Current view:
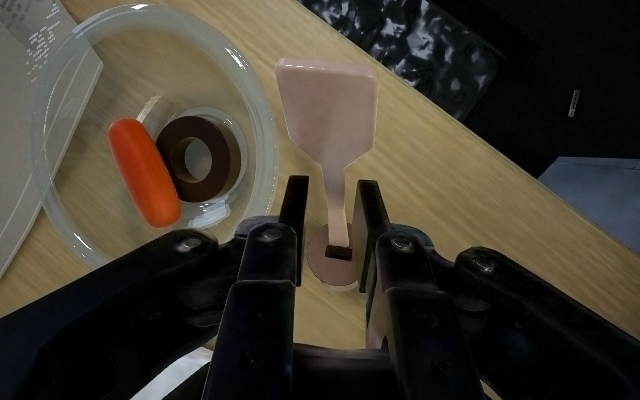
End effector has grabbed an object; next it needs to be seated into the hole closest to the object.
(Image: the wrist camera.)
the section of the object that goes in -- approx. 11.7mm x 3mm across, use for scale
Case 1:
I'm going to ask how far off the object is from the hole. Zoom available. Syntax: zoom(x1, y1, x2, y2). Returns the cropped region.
zoom(280, 190, 380, 290)
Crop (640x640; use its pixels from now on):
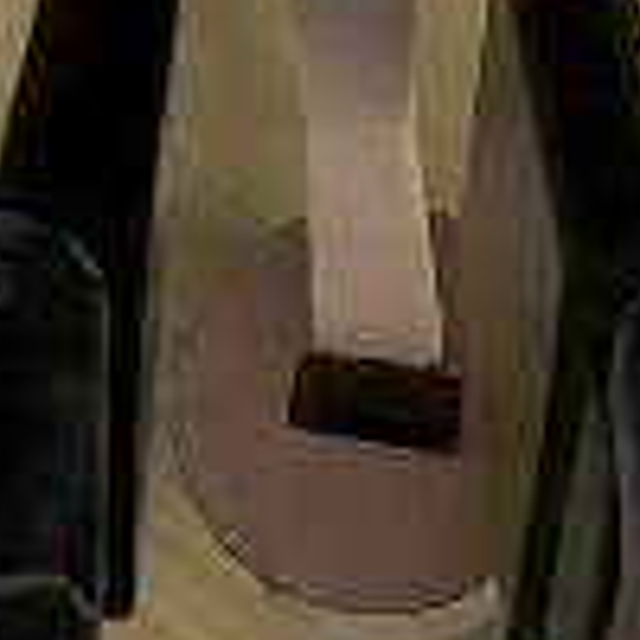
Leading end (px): (377,344)
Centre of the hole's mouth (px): (376,402)
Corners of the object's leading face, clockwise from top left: (322,320), (438,337), (433,369), (316,351)
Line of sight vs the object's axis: 14°
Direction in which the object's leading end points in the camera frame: [0.07, 0.36, 0.93]
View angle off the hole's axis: 10°
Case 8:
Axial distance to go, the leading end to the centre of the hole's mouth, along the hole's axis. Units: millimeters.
Unclear from nearly end-on: probably 1 to 24 mm. A side view would help.
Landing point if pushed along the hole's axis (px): (378,354)
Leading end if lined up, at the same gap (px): (374,393)
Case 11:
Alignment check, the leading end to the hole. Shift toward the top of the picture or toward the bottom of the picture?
Down
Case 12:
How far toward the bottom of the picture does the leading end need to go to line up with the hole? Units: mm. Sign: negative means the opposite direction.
+4.5
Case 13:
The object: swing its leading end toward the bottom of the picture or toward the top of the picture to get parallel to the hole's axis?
Up
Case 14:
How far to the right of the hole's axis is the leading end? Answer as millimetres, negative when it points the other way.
+0.3
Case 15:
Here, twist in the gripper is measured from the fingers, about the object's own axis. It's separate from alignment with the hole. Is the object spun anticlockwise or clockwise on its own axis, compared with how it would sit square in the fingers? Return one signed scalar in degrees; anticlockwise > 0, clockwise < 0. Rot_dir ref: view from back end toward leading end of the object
-6
